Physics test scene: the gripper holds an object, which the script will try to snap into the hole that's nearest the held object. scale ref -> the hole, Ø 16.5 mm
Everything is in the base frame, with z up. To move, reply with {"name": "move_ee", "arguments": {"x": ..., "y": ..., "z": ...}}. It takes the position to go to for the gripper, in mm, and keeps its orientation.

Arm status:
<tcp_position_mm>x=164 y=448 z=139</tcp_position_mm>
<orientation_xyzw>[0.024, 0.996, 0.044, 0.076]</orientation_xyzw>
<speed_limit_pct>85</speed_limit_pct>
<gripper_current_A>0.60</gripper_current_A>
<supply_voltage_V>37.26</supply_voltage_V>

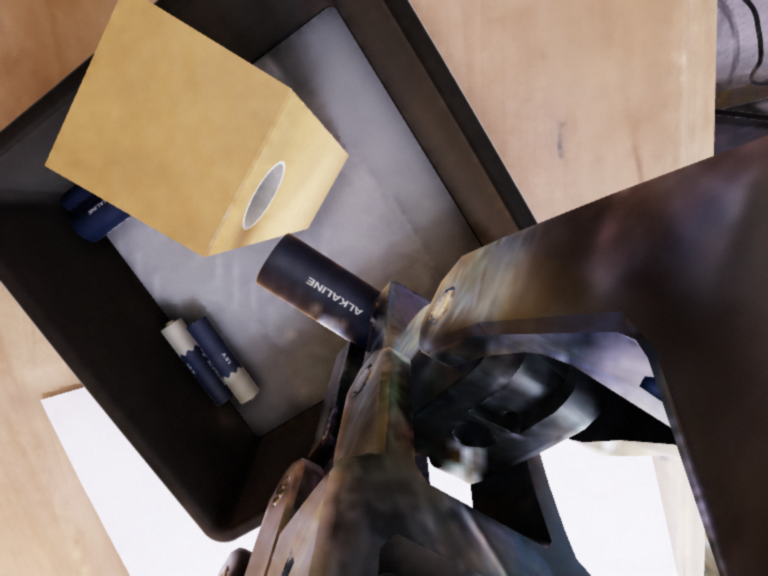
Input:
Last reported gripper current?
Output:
0.60 A

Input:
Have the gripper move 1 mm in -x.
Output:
{"name": "move_ee", "arguments": {"x": 163, "y": 448, "z": 139}}
